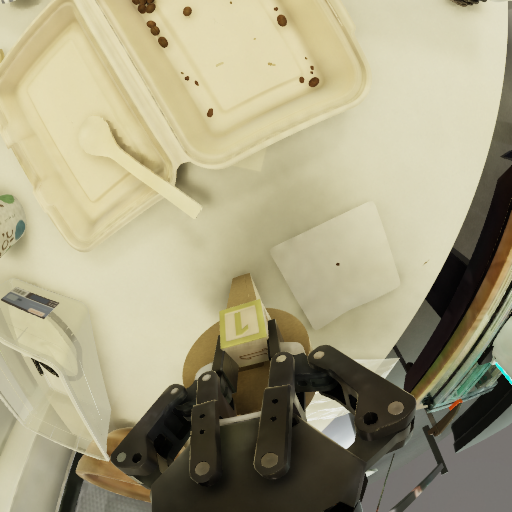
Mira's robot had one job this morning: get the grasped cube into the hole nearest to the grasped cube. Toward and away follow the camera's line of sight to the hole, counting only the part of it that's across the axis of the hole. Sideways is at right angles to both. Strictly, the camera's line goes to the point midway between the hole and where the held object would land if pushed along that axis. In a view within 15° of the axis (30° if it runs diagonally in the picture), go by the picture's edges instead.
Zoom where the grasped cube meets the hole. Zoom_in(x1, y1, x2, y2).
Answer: zoom_in(210, 280, 340, 410)
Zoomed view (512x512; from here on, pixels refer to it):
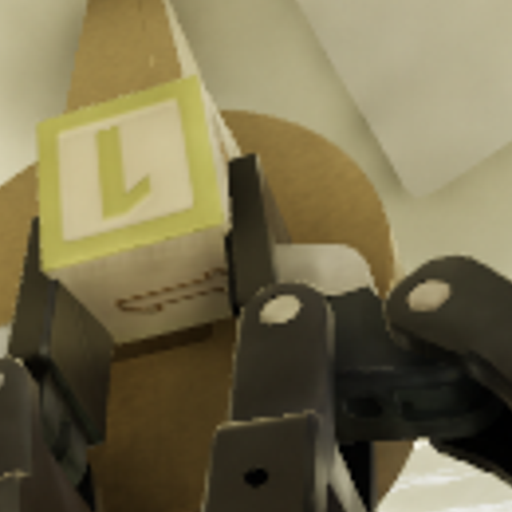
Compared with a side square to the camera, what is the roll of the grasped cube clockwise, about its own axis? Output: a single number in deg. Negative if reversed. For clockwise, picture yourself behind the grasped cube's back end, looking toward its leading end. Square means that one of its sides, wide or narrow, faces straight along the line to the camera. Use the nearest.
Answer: 21
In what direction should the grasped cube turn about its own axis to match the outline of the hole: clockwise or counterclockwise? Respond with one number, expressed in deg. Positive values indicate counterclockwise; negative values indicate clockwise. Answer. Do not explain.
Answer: 0
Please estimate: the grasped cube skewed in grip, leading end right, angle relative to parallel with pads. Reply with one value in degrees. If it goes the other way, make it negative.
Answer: 0
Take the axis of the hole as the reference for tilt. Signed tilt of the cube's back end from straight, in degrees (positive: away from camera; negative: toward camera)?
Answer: -11°
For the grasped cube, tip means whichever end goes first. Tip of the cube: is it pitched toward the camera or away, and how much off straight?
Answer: Away, 11°
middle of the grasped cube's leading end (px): (184, 255)
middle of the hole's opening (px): (124, 290)
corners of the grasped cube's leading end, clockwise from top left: (102, 208), (249, 165), (278, 305), (115, 347)
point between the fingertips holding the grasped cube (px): (164, 227)
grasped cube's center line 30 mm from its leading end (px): (125, 165)
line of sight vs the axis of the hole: 45°
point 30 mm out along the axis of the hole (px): (58, 181)
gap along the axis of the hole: 4 mm
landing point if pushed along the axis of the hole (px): (192, 268)
